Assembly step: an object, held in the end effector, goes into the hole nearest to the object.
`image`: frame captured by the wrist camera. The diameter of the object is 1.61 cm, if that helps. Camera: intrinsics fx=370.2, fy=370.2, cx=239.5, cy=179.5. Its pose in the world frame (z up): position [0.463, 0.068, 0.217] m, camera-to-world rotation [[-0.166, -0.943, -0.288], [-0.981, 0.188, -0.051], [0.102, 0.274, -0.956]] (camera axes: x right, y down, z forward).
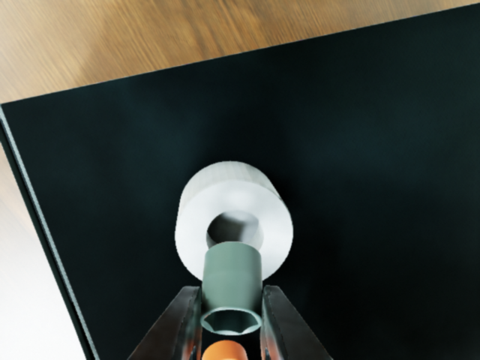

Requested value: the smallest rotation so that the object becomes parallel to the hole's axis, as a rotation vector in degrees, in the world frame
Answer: [11, 28, 0]

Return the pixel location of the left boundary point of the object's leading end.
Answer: (205, 258)

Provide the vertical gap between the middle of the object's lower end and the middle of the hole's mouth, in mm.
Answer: 11.6 mm

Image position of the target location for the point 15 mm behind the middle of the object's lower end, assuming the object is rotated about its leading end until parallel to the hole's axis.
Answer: (238, 285)

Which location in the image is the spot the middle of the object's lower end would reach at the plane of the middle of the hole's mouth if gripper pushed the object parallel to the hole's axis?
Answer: (229, 239)

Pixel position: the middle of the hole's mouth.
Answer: (235, 236)

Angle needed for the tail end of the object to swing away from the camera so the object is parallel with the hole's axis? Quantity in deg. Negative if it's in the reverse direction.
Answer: -29

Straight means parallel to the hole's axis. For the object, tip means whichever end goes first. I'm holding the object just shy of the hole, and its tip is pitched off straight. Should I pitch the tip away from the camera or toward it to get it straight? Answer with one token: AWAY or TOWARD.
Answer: AWAY

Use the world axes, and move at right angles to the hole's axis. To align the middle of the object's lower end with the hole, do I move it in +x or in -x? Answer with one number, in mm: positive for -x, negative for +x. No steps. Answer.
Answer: -0.4

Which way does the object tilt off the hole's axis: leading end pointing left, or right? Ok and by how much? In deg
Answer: right, 11°

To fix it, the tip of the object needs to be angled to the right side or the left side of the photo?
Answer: It needs to be angled to the left side.

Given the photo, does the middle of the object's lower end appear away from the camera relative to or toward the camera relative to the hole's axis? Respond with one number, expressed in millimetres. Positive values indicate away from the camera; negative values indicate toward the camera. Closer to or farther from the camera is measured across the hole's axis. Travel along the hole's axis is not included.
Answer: 0.4

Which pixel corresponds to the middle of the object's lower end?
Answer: (233, 256)

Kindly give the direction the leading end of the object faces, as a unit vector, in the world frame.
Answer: [0.47, -0.18, -0.86]

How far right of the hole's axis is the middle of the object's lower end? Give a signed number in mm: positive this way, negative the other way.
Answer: -1.8

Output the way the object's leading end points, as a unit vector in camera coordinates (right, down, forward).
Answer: [0.01, -0.71, 0.70]

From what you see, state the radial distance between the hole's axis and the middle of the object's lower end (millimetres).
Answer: 1.8 mm
